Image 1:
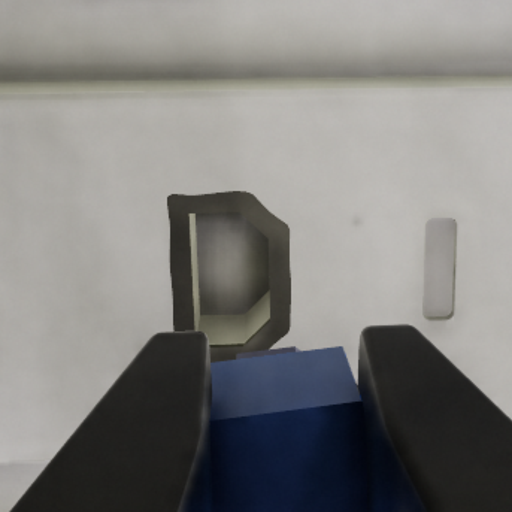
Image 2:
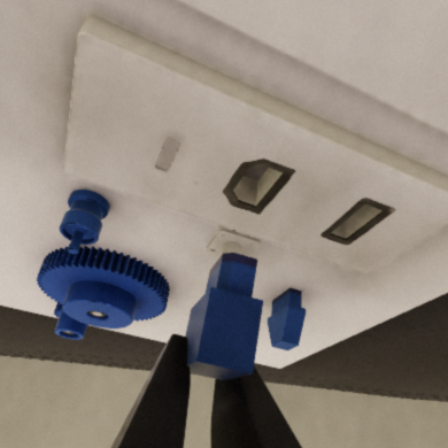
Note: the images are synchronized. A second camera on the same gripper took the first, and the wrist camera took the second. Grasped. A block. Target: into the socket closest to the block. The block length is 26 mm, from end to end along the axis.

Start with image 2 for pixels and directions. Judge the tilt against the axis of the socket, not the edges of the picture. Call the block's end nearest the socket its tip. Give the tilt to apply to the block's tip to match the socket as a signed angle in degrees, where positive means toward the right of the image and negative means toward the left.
-4°

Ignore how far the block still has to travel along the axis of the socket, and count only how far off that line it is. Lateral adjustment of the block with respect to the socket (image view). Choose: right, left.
Right

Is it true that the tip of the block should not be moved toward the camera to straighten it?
Yes

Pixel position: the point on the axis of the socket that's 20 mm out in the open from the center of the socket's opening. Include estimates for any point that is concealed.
(250, 241)

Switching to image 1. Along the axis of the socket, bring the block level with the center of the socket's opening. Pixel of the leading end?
(279, 310)

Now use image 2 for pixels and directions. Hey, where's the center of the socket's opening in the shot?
(254, 186)

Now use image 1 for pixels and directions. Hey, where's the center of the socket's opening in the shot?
(230, 281)

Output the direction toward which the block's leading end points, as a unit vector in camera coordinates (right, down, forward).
[-0.09, -0.16, 0.98]

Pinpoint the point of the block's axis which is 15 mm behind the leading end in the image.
(292, 487)

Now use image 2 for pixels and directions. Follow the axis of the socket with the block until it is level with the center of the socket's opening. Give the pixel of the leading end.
(242, 170)

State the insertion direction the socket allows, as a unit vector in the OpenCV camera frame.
[0.09, -0.85, 0.52]

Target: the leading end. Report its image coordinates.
(231, 266)

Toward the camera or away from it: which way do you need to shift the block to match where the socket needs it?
Away

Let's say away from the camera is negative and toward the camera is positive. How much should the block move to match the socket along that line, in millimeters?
-6.3 mm

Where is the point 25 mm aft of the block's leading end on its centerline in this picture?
(212, 368)

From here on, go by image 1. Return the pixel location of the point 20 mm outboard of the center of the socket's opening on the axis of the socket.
(225, 343)

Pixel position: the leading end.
(285, 428)

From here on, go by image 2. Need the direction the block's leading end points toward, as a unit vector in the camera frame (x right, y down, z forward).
[0.17, -0.90, 0.40]

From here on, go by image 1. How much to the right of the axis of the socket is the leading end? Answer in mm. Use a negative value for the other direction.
6.4

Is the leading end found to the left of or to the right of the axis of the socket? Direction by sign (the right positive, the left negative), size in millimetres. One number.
6.4

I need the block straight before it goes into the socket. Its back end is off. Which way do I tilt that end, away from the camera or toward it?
Away from the camera.

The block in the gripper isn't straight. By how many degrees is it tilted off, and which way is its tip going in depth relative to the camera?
9°, tip away from the camera
